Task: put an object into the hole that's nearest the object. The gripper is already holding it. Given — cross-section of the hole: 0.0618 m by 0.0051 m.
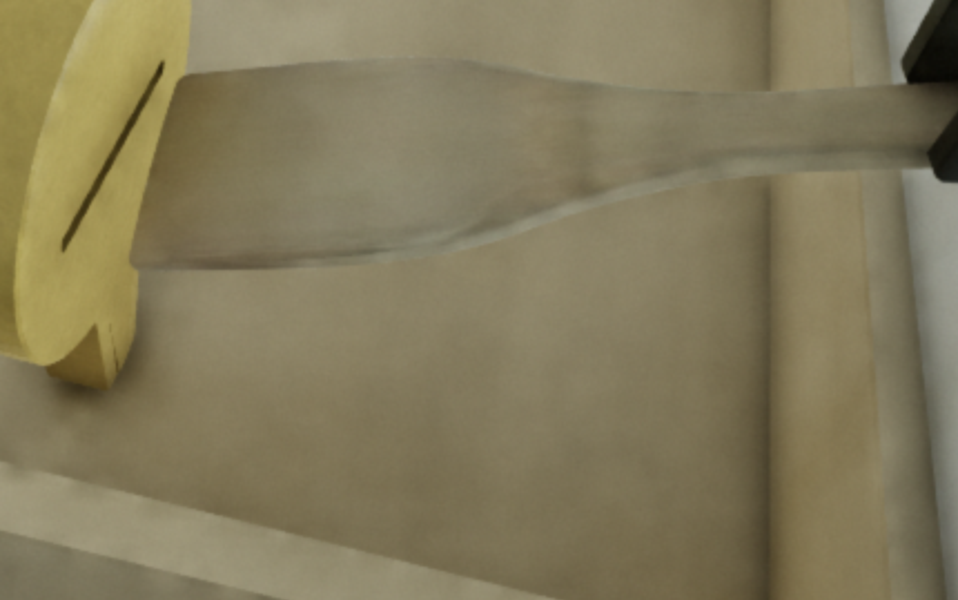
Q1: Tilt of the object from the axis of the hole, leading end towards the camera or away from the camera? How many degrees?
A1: away, 8 degrees
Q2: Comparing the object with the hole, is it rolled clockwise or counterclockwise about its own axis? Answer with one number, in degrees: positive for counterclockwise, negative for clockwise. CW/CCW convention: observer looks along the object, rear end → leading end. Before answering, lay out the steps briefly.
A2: Across its leading end, its midline runs from (125, 261) to (173, 84)
Matched to the hole, that would run from (124, 259) to (174, 87)
So it's rolled about 2° counterclockwise
Answer: 2
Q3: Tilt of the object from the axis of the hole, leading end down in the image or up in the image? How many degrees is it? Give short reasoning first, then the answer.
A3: Leading end at (151, 167)
50 mm back along its center line: (367, 155)
If it were straight, that would be at (363, 225)
The difference has a component of 67.6 px up in the image
At about 4.38 px/mm, that's 67.6 / 4.38 = 15.4 mm
Its rear end leans asin(15.4 / 50) = 18° that way, so its leading end points down in the image
Answer: down, 18 degrees
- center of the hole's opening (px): (116, 149)
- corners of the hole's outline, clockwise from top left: (164, 56), (164, 70), (62, 256), (60, 242)
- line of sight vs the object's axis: 70 degrees
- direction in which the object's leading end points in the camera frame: [-1.00, 0.05, 0.06]
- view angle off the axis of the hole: 75 degrees
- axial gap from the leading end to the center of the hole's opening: 9.8 mm
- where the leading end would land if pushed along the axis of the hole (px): (109, 155)
